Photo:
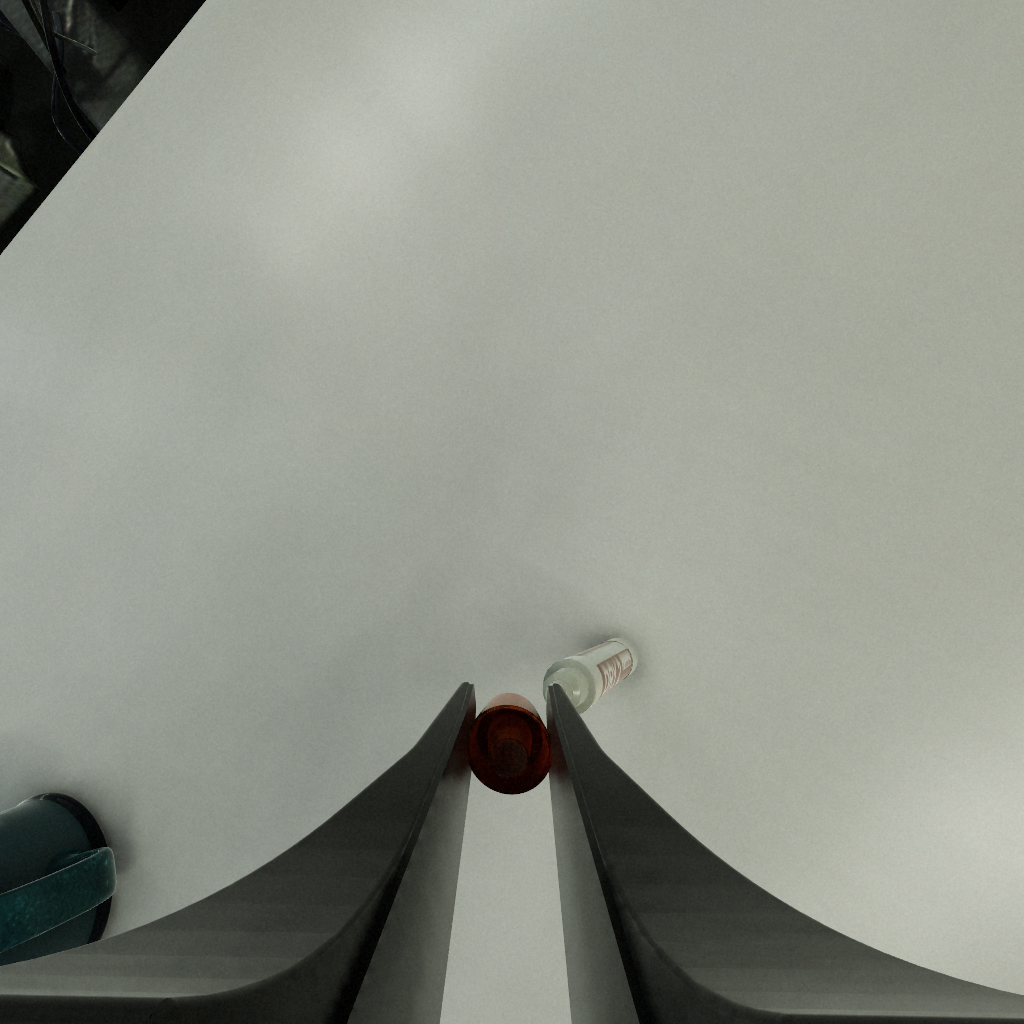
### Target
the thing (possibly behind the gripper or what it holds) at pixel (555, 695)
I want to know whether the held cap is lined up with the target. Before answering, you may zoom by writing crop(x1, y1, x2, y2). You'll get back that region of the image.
crop(430, 650, 630, 850)
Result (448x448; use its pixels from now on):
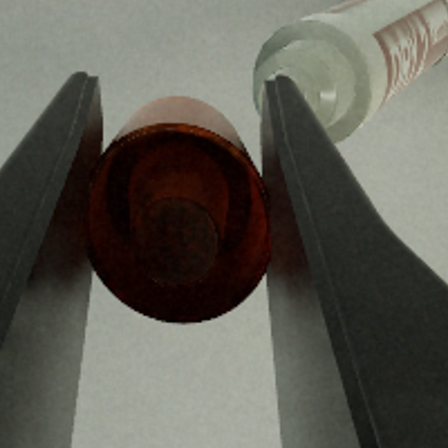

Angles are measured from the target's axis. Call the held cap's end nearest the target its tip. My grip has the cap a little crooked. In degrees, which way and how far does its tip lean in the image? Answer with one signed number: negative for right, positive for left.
14°

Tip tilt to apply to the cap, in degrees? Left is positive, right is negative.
-14°

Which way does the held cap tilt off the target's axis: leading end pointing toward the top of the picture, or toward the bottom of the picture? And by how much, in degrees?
up, 4°

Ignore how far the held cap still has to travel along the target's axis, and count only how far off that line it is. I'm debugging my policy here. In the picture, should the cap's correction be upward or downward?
Upward

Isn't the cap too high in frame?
No
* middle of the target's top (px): (281, 101)
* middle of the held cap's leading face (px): (181, 162)
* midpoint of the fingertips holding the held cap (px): (174, 99)
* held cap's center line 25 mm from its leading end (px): (161, 241)
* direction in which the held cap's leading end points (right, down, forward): [0.07, 0.07, 1.00]
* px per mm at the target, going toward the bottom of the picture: 8.1
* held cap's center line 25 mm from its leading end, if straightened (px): (97, 217)
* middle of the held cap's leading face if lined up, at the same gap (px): (230, 136)
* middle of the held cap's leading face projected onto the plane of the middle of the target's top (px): (238, 123)
